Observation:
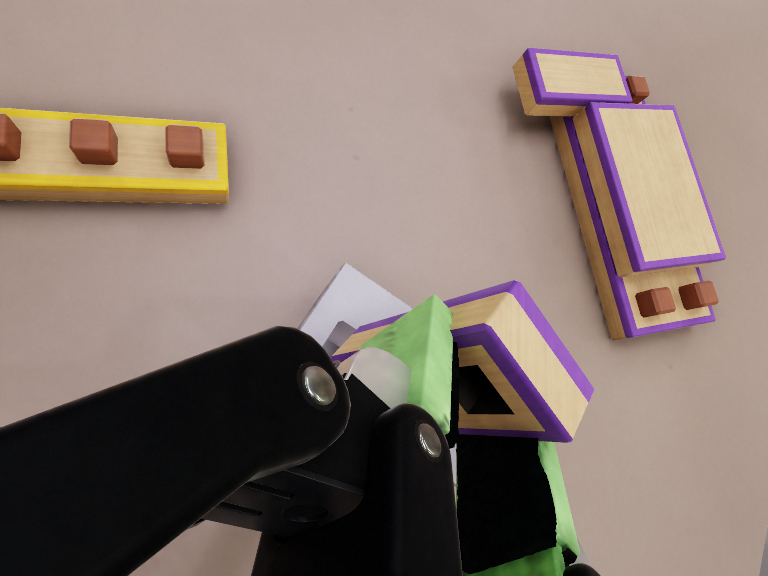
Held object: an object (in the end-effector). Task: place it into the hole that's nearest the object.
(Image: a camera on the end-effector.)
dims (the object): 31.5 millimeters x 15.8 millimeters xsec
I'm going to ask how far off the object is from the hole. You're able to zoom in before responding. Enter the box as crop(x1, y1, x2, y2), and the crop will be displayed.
crop(260, 170, 590, 500)
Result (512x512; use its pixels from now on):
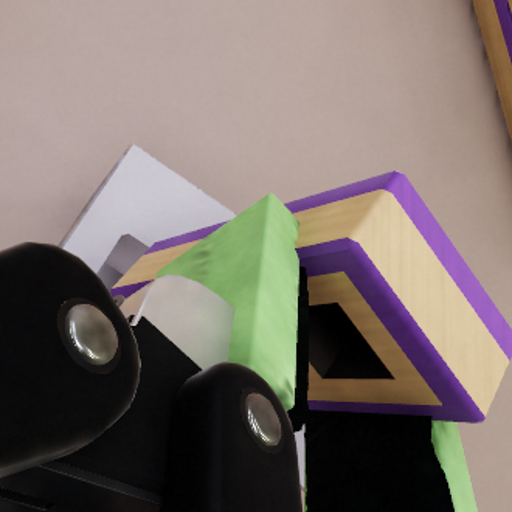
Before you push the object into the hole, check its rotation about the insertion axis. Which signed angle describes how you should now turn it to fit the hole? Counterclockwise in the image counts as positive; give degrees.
+13.3°
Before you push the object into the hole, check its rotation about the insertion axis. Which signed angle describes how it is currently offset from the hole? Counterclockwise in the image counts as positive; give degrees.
-13.3°
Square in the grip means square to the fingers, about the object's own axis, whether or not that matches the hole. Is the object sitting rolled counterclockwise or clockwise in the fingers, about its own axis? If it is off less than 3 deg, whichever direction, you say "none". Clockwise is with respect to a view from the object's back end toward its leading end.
Clockwise
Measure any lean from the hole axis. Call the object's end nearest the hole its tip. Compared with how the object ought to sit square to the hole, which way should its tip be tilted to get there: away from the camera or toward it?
Away from the camera
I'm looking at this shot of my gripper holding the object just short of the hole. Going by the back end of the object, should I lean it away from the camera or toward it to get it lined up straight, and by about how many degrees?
Toward the camera, 16.2°
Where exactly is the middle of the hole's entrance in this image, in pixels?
(168, 310)
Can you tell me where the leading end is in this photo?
(178, 324)
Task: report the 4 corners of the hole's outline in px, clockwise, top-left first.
(124, 230), (253, 316), (212, 392), (76, 304)
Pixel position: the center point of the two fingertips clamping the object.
(302, 313)
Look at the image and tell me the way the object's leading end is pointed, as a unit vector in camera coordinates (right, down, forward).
[-0.56, 0.22, 0.80]
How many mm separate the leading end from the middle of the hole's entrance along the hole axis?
7.5 mm
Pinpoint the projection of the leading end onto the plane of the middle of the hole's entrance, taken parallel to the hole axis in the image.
(169, 325)
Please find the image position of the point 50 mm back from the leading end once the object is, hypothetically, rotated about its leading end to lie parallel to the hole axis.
(282, 306)
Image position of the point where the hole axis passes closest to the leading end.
(177, 308)
